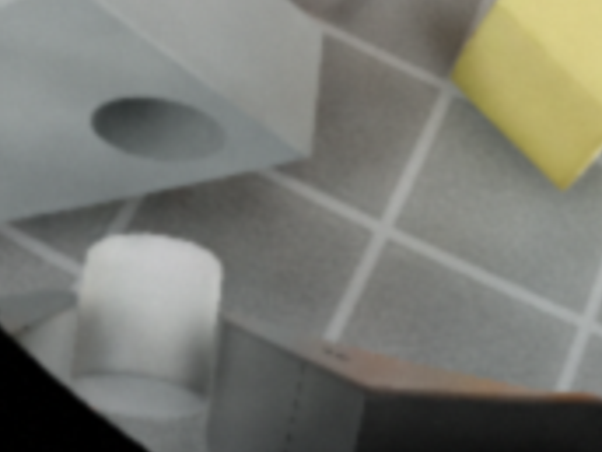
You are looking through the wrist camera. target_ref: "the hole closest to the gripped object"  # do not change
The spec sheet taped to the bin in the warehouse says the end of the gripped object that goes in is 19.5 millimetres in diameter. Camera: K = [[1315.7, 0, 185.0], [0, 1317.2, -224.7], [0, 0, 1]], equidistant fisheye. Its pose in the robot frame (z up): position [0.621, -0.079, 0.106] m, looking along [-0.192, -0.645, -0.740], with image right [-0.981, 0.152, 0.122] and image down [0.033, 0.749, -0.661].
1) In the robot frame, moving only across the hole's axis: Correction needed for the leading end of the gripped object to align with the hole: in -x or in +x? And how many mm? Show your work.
Move right ≈ -2.7 mm, along [-0.96, 0.29, 0.04]
Move away from the camera ≈ 0.0 mm, along [-0.04, 0.01, -1.00]
x: -2.7 × -0.96 + 0.0 × -0.04 = 2.6 mm
=> 2.6 mm +x

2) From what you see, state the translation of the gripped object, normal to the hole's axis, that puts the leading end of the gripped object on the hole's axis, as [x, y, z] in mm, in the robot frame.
[2.6, -0.8, -0.1]

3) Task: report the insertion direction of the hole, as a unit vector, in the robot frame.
[-0.29, -0.96, 0.00]

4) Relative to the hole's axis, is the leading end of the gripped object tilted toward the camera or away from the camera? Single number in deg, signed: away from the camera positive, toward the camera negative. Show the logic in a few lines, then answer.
If it were straight, the gripped object would be seen about 69° from end-on
It's seen about 65° from end-on
Its rear end leans 69 - 65 = 4° toward the camera, so its leading end points away from the camera
=> 4

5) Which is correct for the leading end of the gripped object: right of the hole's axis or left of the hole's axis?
Right

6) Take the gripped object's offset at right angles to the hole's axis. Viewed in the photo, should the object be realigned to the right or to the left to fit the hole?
Left

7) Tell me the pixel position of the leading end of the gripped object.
(154, 262)

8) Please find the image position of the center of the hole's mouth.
(158, 130)

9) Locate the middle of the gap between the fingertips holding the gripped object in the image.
(152, 326)

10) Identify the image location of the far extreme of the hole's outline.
(154, 159)

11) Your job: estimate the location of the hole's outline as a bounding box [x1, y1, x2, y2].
[91, 97, 226, 161]

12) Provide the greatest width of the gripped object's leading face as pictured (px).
135

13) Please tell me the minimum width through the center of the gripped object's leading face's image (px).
54

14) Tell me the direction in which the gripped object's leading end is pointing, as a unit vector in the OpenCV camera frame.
[0.11, -0.69, 0.72]

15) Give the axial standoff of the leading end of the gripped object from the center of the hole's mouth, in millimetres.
21.6

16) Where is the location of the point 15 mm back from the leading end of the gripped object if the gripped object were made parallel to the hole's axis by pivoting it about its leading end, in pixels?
(138, 358)

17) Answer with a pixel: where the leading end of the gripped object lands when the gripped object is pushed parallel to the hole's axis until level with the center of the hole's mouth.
(175, 133)
